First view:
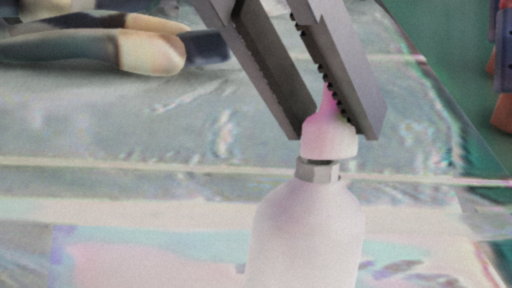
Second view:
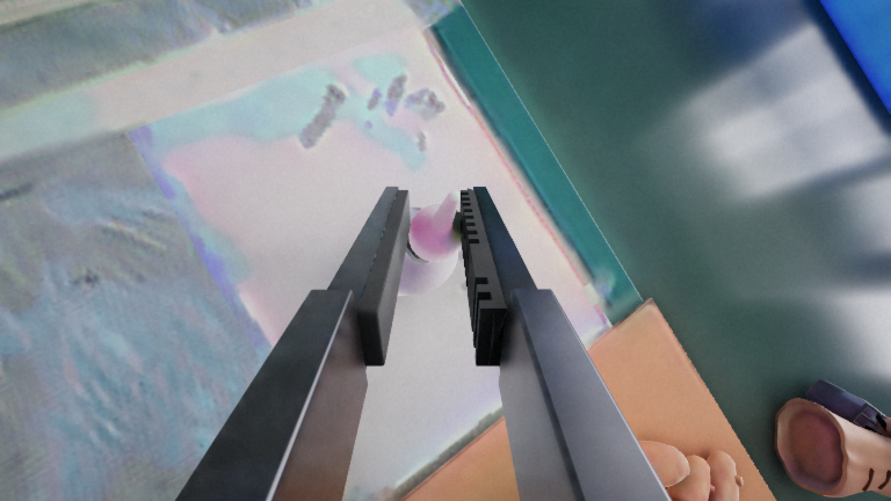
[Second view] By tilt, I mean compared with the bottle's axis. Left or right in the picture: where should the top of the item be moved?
Right
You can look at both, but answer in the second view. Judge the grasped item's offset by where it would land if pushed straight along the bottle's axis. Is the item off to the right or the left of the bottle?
It's off to the right.
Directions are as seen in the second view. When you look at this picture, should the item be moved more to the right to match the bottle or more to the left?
left
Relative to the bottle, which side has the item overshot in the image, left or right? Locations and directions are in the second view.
Right
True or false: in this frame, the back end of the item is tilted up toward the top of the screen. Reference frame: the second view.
True
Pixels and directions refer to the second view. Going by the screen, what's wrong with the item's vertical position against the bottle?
It's high
